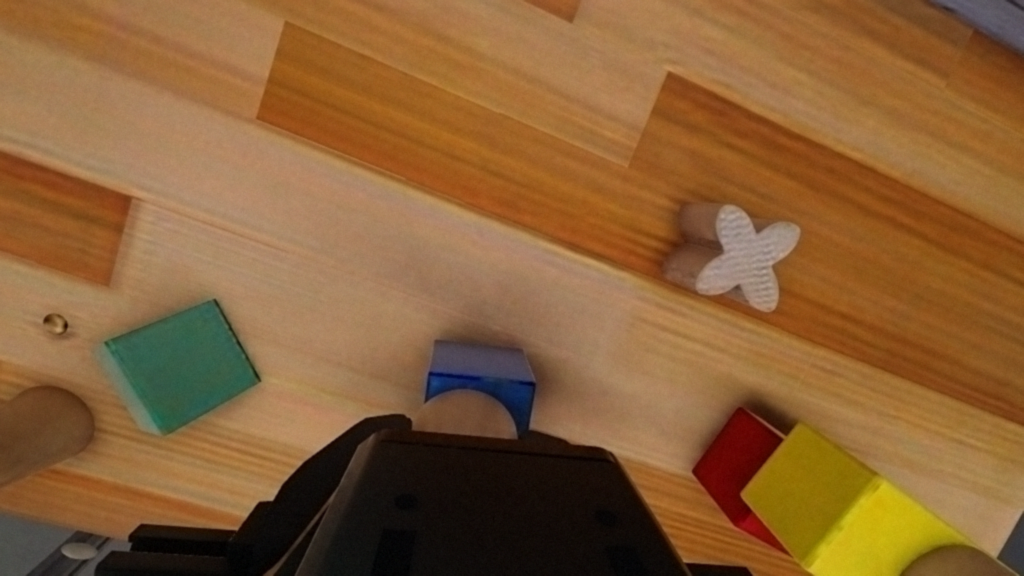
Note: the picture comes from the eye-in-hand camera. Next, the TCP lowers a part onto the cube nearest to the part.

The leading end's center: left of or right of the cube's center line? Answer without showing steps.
left

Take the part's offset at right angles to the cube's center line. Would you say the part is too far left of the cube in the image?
Yes

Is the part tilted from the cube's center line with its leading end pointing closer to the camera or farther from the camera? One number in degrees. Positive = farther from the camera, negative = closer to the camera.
1

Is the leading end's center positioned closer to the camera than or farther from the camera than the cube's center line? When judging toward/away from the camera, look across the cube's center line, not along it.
farther

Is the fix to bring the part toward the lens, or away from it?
Toward the lens, 2.3 mm.
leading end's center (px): (462, 439)
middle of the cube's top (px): (475, 430)
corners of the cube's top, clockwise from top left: (426, 371), (537, 382), (520, 484), (414, 477)
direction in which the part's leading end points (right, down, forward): [-0.08, -0.18, 0.98]
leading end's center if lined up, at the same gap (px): (475, 430)
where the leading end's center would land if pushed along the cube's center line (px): (462, 438)
